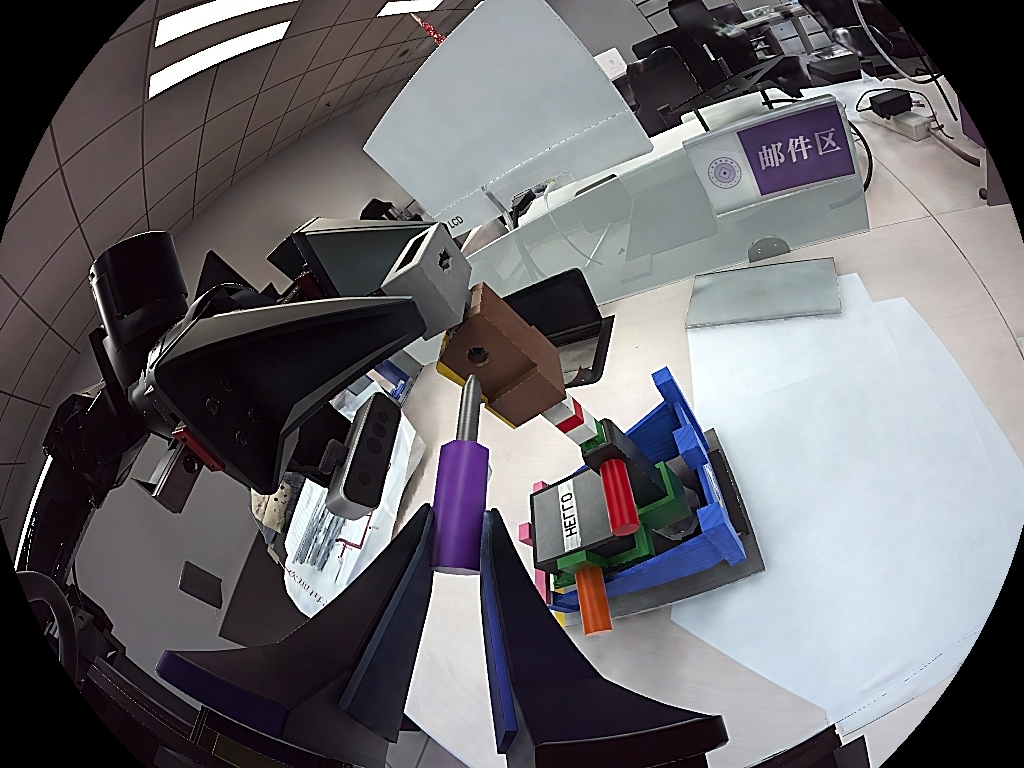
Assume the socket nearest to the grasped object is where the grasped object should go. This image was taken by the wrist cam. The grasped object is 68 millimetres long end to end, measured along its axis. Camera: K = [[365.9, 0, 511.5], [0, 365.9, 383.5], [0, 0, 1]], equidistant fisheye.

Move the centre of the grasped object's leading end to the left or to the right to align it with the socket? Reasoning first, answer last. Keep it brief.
Leading end at (473, 377), socket at (477, 356)
Gap along the axis ≈ 6.6 mm
Pushed straight in, it lands at (474, 365)
Its miss has a component of 2.2 px to the left
Scale that way ≈ 2.69 px/mm
Offset = 2.2 / 2.69 = 0.8 mm
Answer: Right

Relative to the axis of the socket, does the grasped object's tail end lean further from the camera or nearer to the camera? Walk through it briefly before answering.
Leading end at (473, 377)
50 mm back along its center line: (459, 511)
If it were straight, that would be at (463, 499)
The difference has a component of 15.3 px further from the camera
At about 1.68 px/mm, that's 15.3 / 1.68 = 9.1 mm
Its tail end leans asin(9.1 / 50) = 10° that way, so its leading end points nearer to the camera
Answer: Further

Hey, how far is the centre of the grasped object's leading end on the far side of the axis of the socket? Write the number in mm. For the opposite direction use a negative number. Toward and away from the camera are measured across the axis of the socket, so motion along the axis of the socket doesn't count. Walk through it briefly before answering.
Leading end at (473, 377), socket at (477, 356)
Gap along the axis ≈ 6.6 mm
Pushed straight in, it lands at (474, 365)
Its miss has a component of 9.4 px further from the camera
Scale that way ≈ 2.1 px/mm
Offset = 9.4 / 2.1 = 4.5 mm
Answer: 4.5

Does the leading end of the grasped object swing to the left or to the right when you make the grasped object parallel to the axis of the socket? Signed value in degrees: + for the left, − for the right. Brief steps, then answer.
Leading end at (473, 377)
50 mm back along its center line: (459, 511)
If it were straight, that would be at (463, 499)
The difference has a component of 3.3 px to the left
At about 3.56 px/mm, that's 3.3 / 3.56 = 0.9 mm
Its tail end leans asin(0.9 / 50) = 1° that way, so its leading end points to the right
Answer: 1
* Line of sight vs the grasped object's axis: 52°
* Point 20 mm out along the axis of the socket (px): (474, 394)
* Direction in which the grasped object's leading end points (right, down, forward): [0.02, -0.79, 0.61]
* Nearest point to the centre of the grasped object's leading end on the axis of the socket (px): (476, 367)
